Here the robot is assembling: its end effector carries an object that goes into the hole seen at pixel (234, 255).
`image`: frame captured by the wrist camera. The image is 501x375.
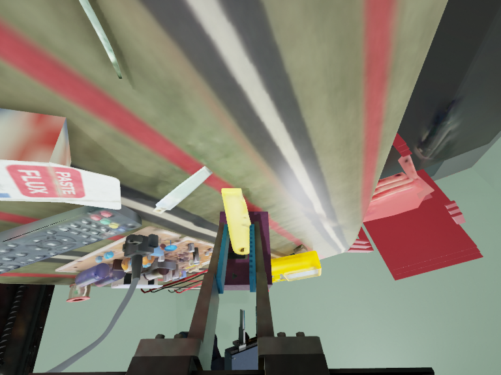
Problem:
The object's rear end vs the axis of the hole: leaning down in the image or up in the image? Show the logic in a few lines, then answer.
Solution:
Leading end at (243, 253)
50 mm back along its center line: (238, 223)
If it were straight, that would be at (242, 235)
The difference has a component of 12.5 px up in the image
At about 1.24 px/mm, that's 12.5 / 1.24 = 10.1 mm
Its rear end leans asin(10.1 / 50) = 12° that way, so its leading end points down in the image
So: up
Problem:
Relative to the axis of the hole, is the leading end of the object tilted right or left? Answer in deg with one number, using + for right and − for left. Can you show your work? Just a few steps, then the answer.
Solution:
Leading end at (243, 253)
50 mm back along its center line: (238, 223)
If it were straight, that would be at (242, 235)
The difference has a component of 4.8 px left
At about 1.31 px/mm, that's 4.8 / 1.31 = 3.7 mm
Its rear end leans asin(3.7 / 50) = 4° that way, so its leading end points right
So: +4
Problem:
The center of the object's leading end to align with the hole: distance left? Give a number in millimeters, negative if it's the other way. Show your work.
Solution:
Leading end at (243, 253), hole at (234, 255)
Gap along the axis ≈ 6.5 mm
Pushed straight in, it lands at (243, 254)
Its miss has a component of 8.8 px right
Scale that way ≈ 1.02 px/mm
Offset = 8.8 / 1.02 = 8.6 mm
So: +8.6
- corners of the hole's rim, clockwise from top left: (224, 252), (245, 252), (245, 258), (224, 258)
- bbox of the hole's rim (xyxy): [224, 252, 245, 258]
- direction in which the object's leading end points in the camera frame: [0.06, 0.69, 0.72]
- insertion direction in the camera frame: [-0.02, 0.54, 0.84]
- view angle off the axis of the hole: 14 degrees
